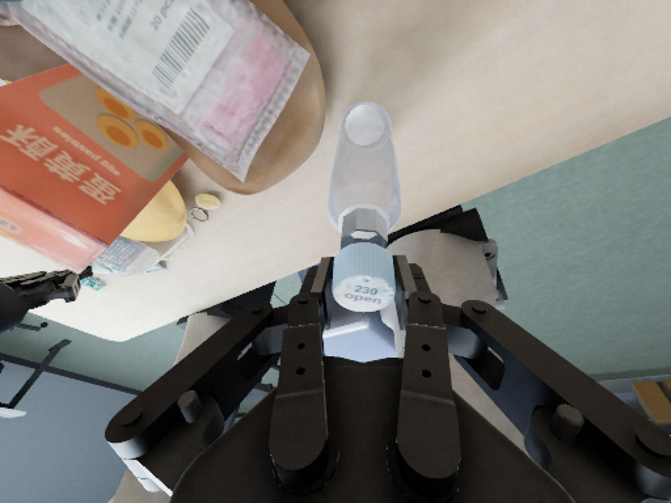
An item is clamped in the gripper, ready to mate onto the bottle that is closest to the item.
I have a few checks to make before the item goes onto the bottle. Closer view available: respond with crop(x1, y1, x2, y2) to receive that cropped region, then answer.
crop(280, 180, 420, 320)
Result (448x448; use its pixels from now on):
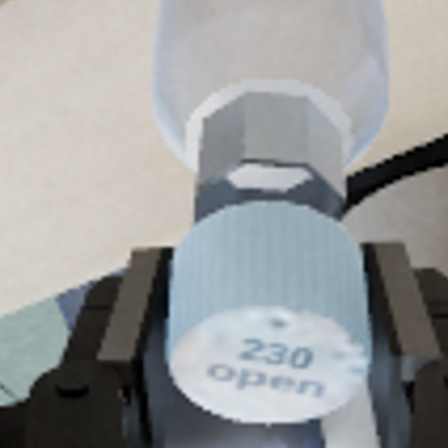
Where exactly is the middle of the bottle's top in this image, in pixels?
(267, 214)
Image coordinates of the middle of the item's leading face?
(267, 268)
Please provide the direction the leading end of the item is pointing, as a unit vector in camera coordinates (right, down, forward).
[0.07, -0.70, 0.71]
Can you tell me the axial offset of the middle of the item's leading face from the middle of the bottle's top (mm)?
8.9
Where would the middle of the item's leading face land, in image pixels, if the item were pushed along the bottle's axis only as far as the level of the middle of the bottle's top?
(267, 232)
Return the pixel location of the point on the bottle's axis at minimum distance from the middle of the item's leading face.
(266, 250)
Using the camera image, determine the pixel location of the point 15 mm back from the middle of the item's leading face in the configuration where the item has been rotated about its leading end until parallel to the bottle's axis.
(266, 337)
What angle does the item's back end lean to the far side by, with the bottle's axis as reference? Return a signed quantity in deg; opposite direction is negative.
-3.6
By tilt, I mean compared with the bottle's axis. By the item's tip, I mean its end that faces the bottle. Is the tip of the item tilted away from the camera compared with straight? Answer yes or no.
yes
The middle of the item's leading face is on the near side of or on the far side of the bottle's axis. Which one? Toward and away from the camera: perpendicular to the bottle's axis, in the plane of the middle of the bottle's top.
Far side
